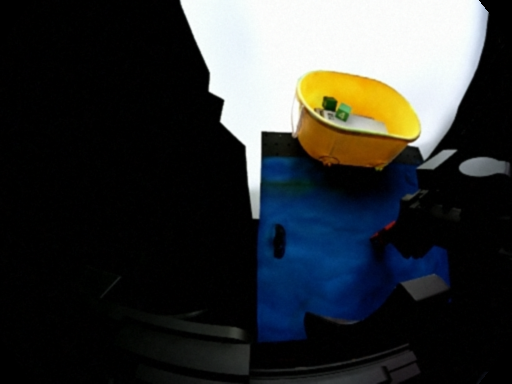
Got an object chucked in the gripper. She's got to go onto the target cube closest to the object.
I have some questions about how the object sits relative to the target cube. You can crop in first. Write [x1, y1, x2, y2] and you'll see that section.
[340, 170, 440, 270]
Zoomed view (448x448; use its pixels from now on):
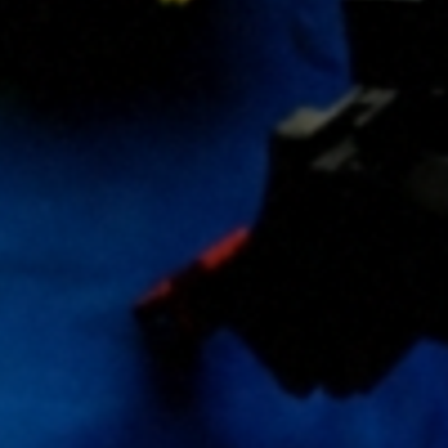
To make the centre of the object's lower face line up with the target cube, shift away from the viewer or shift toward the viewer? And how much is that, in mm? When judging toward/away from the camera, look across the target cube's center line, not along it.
Can't tell exactly from this view: somewhere between 11 mm toward and 1 mm away. I'd look again from closer, or from another side.
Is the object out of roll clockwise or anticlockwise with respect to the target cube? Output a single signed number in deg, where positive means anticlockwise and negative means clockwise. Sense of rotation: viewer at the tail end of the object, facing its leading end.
-6
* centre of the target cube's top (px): (199, 302)
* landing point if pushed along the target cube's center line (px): (200, 297)
